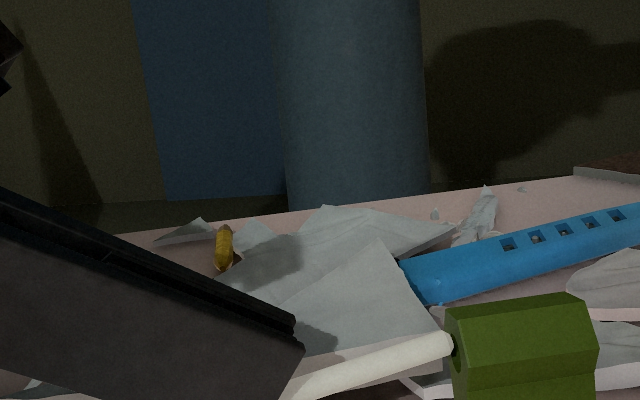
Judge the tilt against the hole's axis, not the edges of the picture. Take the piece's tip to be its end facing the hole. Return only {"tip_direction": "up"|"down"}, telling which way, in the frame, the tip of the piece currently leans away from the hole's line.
{"tip_direction": "up"}
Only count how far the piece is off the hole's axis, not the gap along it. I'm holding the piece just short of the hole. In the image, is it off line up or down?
up
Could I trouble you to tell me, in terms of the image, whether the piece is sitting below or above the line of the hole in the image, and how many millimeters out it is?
Above, 3.5 mm
